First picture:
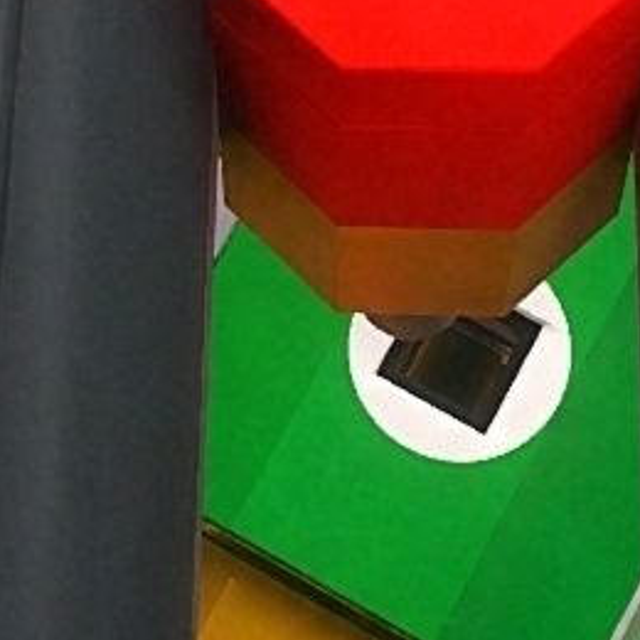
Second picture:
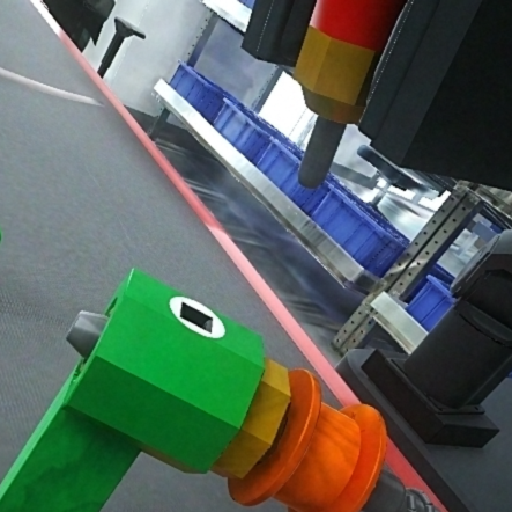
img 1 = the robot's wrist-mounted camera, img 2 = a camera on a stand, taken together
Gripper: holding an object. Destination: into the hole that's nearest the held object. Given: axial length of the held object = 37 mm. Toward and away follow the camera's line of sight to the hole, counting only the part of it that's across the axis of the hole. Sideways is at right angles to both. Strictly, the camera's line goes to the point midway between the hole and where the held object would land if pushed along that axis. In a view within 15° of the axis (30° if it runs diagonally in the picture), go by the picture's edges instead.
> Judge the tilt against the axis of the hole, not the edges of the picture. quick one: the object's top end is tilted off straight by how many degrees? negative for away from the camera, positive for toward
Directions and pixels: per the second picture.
+11°

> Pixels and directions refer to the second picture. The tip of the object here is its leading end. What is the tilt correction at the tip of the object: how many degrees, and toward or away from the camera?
11° toward the camera

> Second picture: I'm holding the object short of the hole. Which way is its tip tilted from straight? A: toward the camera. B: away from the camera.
B

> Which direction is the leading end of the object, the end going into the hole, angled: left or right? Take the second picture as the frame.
right

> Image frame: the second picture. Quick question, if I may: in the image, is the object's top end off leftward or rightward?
It is off 13° leftward.

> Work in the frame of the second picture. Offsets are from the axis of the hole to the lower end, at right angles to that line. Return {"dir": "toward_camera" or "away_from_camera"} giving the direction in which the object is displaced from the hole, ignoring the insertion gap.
{"dir": "toward_camera"}

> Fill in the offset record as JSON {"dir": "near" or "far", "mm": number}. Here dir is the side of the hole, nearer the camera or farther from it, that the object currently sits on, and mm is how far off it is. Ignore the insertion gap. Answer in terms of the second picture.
{"dir": "near", "mm": 1.4}

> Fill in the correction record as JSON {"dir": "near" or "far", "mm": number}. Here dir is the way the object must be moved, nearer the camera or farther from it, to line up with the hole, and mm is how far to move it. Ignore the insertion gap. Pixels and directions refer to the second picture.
{"dir": "far", "mm": 1.4}

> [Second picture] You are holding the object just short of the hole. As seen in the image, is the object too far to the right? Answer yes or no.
Yes

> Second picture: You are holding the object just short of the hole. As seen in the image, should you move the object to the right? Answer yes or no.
No
